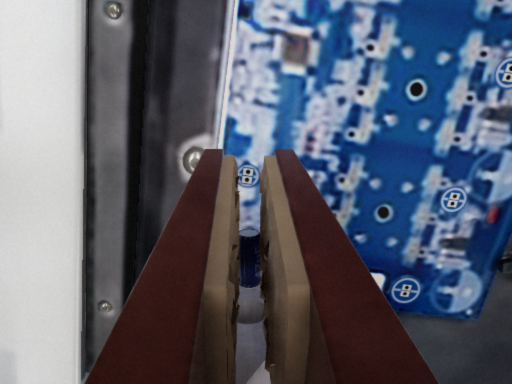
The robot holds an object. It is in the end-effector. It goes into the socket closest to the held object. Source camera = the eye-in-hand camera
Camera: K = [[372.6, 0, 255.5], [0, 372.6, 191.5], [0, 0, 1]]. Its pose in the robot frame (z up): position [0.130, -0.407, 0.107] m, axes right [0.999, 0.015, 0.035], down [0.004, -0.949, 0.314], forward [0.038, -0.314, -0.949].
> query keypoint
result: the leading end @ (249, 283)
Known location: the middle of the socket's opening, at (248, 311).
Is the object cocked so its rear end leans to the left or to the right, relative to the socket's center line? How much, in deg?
0.9 degrees left

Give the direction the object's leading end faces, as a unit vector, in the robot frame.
[0.01, -1.00, 0.03]

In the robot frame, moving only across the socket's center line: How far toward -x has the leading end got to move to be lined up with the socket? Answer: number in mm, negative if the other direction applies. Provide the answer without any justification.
0.1

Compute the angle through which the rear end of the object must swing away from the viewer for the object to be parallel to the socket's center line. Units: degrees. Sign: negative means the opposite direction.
-1.8

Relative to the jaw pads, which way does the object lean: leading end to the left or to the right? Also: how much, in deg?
0.6 degrees right

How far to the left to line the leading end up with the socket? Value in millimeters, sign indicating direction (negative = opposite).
0.2

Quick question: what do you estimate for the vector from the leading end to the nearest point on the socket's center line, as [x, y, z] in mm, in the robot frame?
[-0.1, 0.0, -4.3]

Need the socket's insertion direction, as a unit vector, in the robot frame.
[0.00, -1.00, 0.00]

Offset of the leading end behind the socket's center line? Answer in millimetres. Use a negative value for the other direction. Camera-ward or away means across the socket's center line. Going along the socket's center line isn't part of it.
-4.3

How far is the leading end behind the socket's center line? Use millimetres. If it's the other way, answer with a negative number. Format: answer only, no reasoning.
-4.3

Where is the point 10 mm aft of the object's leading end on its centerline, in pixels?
(248, 237)

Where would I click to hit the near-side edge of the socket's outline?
(247, 324)

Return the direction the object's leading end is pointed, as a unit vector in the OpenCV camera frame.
[0.00, 0.96, 0.28]

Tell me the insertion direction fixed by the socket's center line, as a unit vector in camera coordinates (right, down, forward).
[-0.02, 0.95, 0.31]

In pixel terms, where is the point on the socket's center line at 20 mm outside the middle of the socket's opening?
(248, 227)

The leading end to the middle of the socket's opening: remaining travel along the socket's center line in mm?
9.6 mm

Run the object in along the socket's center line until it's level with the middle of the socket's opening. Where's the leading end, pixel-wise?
(248, 323)

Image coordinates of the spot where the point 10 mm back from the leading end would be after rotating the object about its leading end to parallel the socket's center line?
(249, 238)
